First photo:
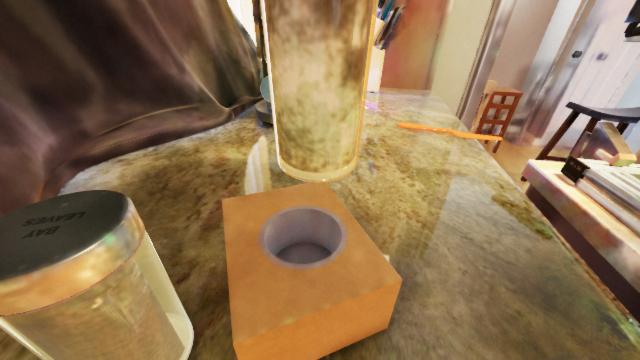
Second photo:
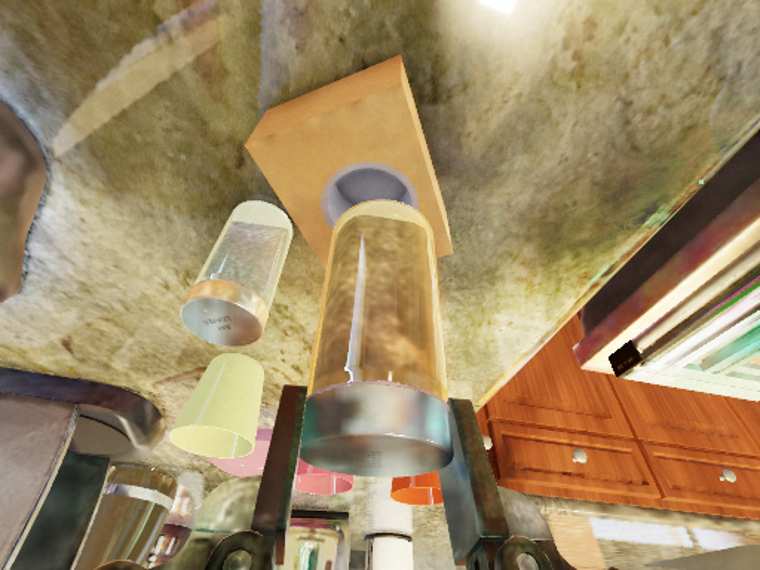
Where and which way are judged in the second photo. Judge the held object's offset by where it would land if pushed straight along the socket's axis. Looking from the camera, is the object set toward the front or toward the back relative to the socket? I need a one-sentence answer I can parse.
It is set toward the front.

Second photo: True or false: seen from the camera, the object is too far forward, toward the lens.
True

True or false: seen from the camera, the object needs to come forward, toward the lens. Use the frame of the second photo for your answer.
False

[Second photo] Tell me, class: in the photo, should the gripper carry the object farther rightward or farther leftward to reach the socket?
It should carry it farther leftward.

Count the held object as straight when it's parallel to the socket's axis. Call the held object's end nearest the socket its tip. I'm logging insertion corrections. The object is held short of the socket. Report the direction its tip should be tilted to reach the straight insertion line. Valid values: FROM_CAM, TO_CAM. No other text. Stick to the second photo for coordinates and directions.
FROM_CAM

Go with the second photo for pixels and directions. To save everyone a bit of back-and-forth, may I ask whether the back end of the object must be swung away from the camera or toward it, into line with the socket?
Toward
